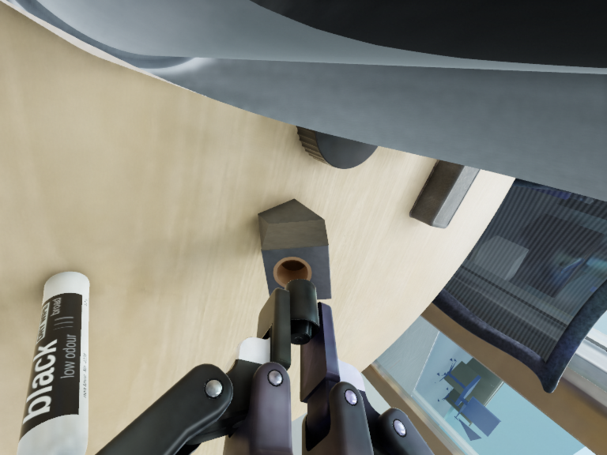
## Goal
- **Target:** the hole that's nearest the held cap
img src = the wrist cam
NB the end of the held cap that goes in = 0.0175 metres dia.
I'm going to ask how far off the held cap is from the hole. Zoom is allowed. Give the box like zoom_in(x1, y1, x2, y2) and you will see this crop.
zoom_in(230, 200, 390, 360)
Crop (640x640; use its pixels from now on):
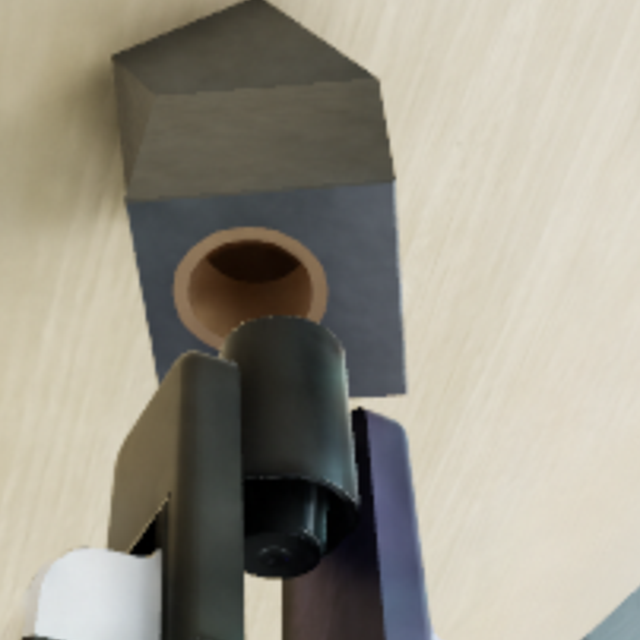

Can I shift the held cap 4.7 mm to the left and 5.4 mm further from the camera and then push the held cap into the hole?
No. Swing the held cap's tail end 13° nearer to the camera, pivoting on its leading end. Then make that move, and push it straight in.
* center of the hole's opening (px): (250, 293)
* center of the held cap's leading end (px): (282, 354)
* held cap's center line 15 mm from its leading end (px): (278, 458)
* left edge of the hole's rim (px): (187, 290)
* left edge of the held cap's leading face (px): (220, 351)
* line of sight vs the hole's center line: 35°
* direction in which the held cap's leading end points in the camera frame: [0.02, -0.61, 0.79]
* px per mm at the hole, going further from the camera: 5.7
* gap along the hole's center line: 20.9 mm
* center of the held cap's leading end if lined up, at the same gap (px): (243, 387)
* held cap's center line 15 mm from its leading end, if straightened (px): (280, 437)
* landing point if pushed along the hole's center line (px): (284, 263)
